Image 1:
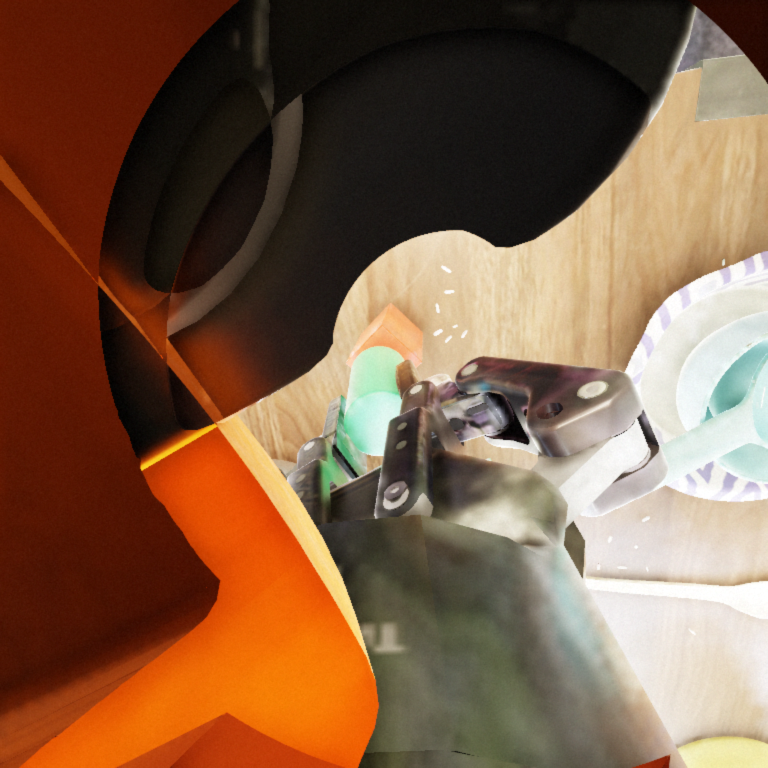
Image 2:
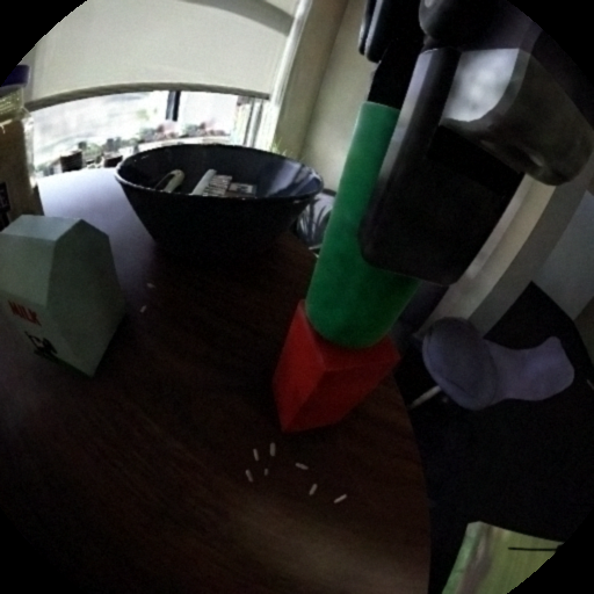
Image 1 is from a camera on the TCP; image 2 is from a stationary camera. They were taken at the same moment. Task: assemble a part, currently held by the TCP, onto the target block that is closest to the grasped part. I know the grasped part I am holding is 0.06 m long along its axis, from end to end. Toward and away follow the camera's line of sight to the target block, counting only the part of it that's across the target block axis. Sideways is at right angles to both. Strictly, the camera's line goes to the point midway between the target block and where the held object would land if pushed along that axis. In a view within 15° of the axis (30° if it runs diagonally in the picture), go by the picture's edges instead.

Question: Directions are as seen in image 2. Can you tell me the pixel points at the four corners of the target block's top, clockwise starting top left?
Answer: (298, 298), (367, 298), (402, 359), (325, 372)
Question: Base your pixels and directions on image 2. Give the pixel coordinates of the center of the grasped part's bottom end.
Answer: (347, 311)
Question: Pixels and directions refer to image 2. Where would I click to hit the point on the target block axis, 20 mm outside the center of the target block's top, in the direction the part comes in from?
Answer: (377, 282)
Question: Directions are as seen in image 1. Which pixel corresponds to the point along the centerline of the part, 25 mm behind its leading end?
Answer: (380, 391)
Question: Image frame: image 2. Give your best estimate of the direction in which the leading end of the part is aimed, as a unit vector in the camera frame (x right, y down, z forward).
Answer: [-0.15, 0.67, 0.72]
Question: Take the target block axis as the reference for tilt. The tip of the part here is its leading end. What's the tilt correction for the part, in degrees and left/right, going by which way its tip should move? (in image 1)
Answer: 7° right
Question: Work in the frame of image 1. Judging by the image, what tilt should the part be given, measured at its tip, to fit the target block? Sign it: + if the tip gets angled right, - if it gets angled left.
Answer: 7°
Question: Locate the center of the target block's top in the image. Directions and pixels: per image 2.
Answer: (351, 328)
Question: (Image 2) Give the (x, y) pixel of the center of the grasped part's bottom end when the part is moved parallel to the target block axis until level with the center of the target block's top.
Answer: (343, 319)
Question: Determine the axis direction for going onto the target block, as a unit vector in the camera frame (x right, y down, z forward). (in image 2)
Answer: [-0.24, 0.72, 0.65]
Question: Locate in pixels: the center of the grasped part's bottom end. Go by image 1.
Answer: (379, 372)
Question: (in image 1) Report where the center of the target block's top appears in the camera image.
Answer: (383, 362)
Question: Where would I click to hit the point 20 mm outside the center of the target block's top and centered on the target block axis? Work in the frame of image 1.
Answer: (379, 375)
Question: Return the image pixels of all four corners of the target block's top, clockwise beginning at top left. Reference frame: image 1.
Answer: (381, 324), (423, 362), (385, 399), (344, 363)
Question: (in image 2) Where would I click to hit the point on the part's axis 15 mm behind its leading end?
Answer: (363, 278)
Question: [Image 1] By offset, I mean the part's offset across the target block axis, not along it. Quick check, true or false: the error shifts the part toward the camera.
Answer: False
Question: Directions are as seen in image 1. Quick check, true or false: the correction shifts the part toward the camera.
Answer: True
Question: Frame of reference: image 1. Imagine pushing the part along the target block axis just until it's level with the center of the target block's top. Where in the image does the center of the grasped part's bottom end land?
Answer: (379, 369)
